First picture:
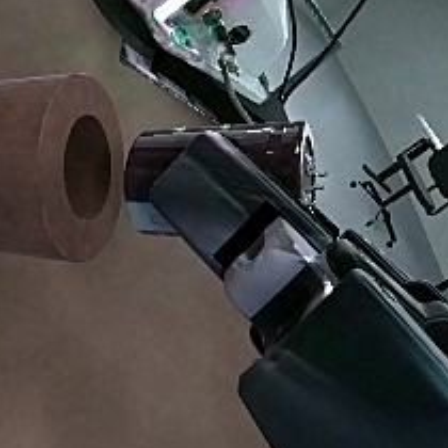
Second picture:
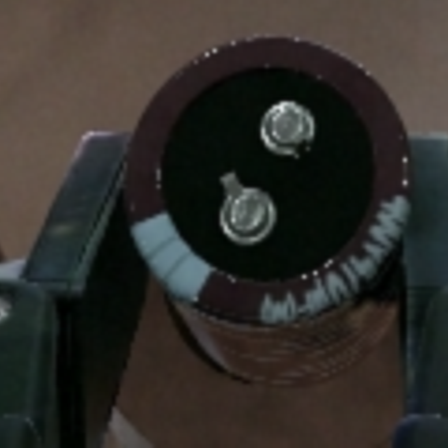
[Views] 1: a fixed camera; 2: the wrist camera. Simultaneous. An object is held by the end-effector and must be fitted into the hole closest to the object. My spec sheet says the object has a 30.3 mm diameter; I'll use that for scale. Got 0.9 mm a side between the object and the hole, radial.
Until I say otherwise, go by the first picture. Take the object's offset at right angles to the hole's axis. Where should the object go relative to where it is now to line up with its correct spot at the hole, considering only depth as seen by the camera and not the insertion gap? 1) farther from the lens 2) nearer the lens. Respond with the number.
2

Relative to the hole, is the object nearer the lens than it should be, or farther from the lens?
Farther

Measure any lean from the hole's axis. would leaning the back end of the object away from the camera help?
yes

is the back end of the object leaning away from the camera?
no

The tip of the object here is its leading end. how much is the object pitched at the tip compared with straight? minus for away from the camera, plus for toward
-8.5°

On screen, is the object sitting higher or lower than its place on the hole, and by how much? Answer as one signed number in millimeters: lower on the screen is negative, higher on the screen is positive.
-4.2 mm

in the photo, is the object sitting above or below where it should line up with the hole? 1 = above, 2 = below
2

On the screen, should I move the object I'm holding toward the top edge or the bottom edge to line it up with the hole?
top
